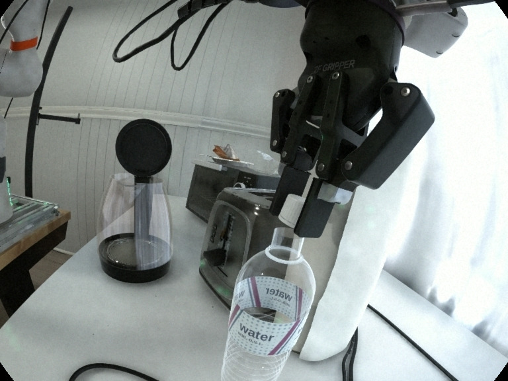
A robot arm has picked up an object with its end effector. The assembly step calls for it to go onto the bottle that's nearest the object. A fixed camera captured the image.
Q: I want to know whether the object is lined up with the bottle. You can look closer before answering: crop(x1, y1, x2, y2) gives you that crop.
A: crop(230, 170, 330, 270)
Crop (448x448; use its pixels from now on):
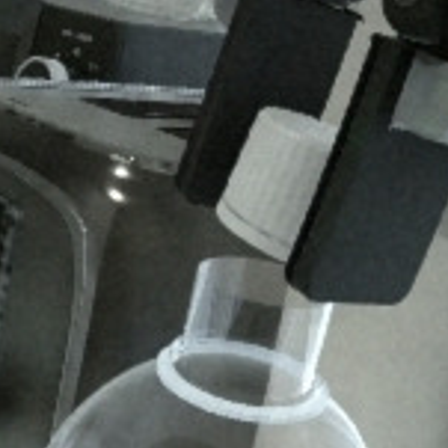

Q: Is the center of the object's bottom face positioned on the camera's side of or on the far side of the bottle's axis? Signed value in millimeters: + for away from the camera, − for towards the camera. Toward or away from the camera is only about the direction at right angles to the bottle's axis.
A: 5

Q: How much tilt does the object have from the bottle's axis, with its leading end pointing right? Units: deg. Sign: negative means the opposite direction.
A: -11

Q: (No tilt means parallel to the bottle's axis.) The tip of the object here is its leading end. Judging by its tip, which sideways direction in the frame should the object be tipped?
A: Right

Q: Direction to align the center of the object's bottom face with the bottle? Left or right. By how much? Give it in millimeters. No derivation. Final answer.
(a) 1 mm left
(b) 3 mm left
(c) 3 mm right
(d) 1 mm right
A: b
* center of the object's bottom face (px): (295, 241)
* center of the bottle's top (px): (267, 280)
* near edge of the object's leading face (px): (290, 264)
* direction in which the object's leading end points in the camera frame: [-0.36, 0.92, 0.17]
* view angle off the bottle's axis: 72°
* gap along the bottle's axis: 6 mm
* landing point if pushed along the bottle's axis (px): (286, 276)
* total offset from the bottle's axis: 5 mm
